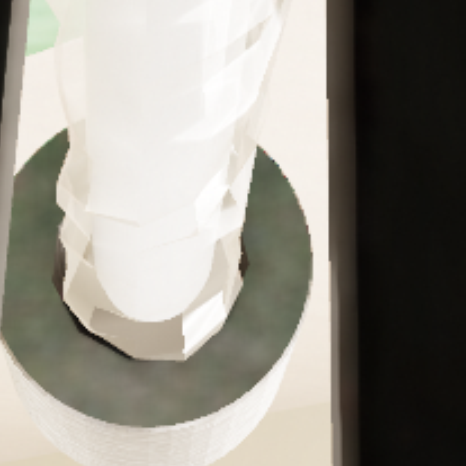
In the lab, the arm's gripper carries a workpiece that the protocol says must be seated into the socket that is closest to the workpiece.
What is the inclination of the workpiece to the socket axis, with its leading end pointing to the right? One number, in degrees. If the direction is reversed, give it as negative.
0
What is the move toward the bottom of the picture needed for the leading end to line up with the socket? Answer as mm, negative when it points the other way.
-2.8
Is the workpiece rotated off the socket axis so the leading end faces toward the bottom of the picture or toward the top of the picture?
Down
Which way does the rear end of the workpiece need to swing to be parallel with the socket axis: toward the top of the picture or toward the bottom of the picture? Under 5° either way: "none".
Down
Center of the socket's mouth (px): (150, 258)
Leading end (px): (152, 279)
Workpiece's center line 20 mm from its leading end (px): (157, 191)
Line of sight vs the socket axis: 14°
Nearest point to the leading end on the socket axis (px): (150, 249)
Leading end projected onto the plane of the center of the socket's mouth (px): (152, 288)
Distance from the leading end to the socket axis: 2.8 mm
